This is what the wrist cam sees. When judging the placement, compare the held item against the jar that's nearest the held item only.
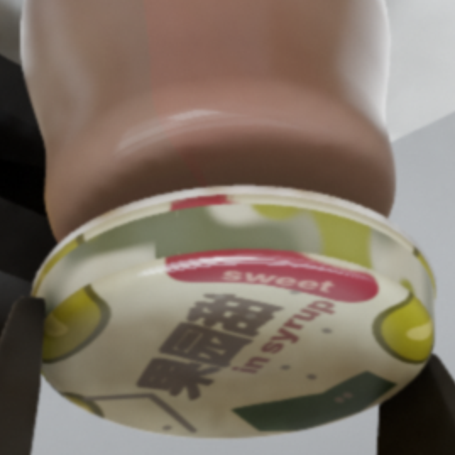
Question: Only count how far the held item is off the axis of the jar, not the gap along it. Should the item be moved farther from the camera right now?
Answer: No

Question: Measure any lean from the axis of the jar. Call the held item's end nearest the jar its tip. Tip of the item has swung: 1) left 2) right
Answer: 2

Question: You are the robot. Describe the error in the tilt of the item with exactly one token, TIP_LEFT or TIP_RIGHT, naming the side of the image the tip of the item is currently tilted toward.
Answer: TIP_RIGHT
